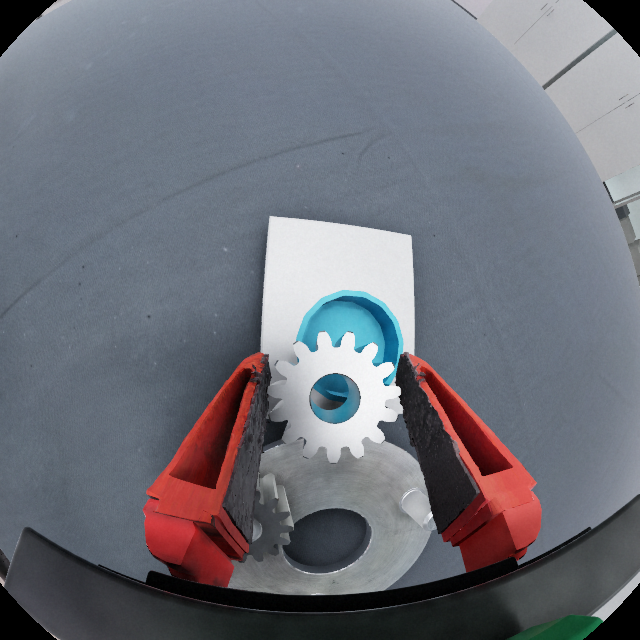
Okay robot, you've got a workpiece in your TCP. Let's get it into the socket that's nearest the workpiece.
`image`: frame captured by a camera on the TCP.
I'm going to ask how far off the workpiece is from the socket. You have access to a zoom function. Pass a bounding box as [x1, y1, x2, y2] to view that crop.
[150, 210, 420, 480]
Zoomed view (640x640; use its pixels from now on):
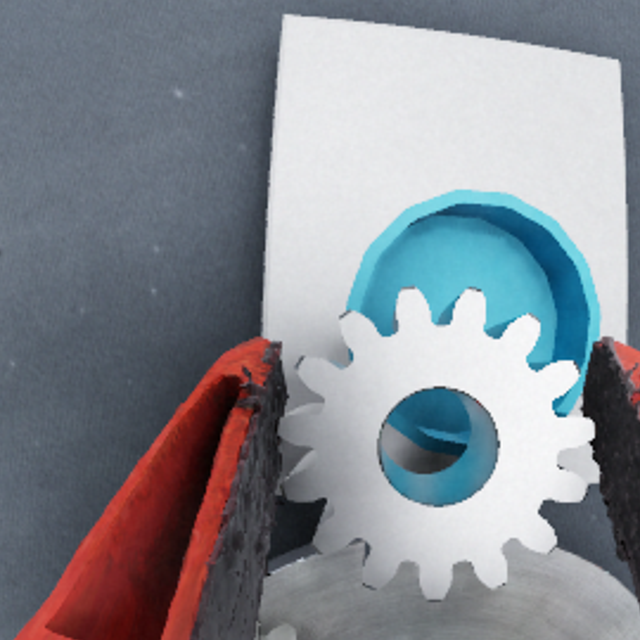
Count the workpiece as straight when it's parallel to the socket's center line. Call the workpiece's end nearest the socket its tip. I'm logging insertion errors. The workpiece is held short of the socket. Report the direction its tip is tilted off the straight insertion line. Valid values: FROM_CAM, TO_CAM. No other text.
FROM_CAM
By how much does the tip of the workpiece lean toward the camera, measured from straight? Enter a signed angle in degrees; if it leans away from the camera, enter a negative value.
-11°
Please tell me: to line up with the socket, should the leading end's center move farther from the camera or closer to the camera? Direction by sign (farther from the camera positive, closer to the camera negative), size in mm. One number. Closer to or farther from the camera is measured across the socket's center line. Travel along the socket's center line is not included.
+9
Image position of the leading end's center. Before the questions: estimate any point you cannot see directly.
[425, 429]
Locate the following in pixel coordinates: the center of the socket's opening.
[481, 323]
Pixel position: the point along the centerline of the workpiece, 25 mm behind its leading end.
[438, 447]
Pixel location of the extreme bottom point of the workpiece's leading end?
[396, 549]
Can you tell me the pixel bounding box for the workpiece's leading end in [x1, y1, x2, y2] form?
[297, 303, 548, 552]
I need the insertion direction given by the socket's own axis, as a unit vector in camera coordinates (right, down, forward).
[-0.22, 0.10, 0.97]
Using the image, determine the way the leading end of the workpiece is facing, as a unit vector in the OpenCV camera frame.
[-0.04, 0.15, 0.99]
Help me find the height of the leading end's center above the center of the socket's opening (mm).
10 mm
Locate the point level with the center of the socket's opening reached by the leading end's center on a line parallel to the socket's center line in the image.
[411, 420]
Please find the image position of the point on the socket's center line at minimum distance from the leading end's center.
[501, 323]
